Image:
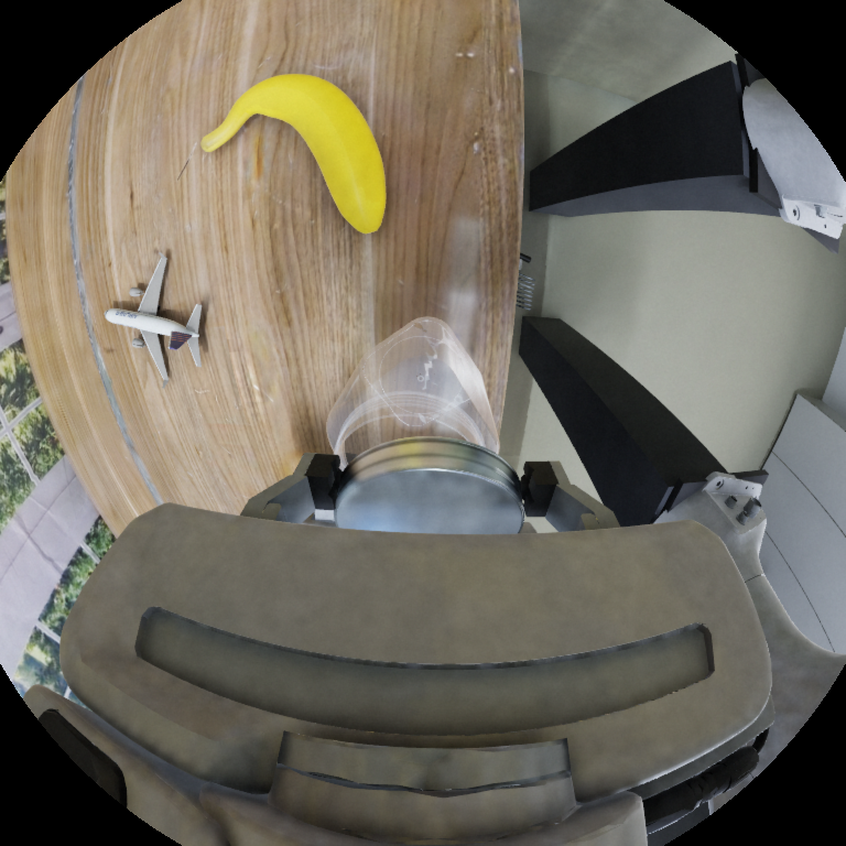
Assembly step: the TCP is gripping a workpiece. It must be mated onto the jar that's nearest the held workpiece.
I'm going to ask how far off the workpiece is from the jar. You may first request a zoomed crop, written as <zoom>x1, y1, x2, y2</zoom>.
<zoom>340, 310, 700, 670</zoom>
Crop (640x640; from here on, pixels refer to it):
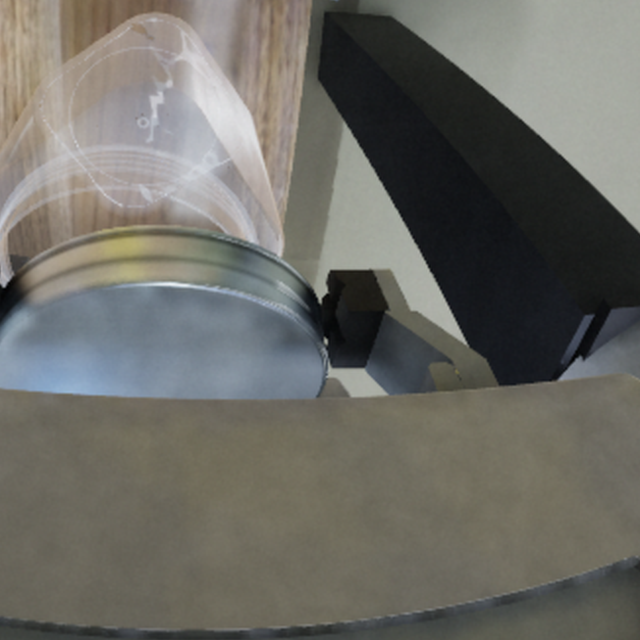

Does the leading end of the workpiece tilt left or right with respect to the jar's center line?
left

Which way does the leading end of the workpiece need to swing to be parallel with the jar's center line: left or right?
right

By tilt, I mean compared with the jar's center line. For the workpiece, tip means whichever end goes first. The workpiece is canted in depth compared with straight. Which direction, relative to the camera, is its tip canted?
Toward the camera

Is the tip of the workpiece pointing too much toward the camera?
Yes

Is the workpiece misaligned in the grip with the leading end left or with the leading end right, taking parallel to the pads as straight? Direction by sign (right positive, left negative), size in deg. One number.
-0.6
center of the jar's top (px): (119, 306)
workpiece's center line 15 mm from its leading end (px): (157, 392)
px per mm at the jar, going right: 3.7
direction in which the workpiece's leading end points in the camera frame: [0.03, -0.66, 0.75]
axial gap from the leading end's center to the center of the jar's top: 13 mm
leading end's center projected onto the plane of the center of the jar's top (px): (160, 308)
